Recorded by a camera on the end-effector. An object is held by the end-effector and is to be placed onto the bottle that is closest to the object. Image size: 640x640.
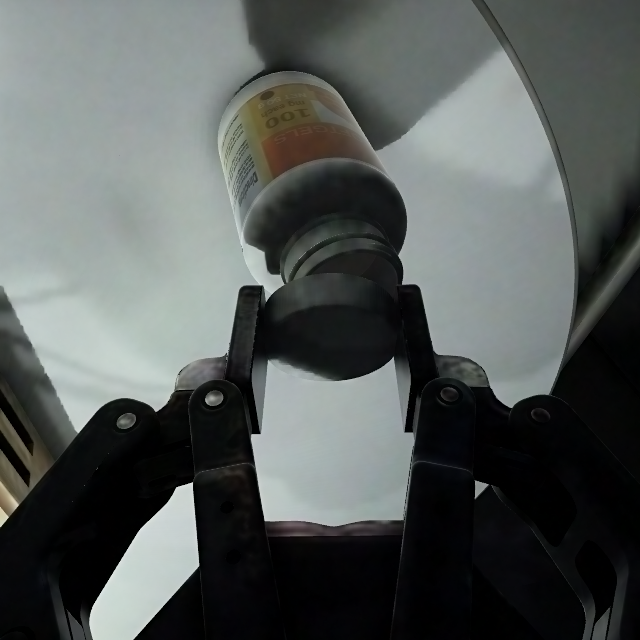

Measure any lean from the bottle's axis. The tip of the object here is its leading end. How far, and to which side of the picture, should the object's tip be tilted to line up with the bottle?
14° to the left

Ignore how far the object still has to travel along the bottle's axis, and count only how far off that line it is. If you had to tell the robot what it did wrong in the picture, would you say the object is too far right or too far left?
I'd say it's too far left.

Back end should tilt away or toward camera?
toward
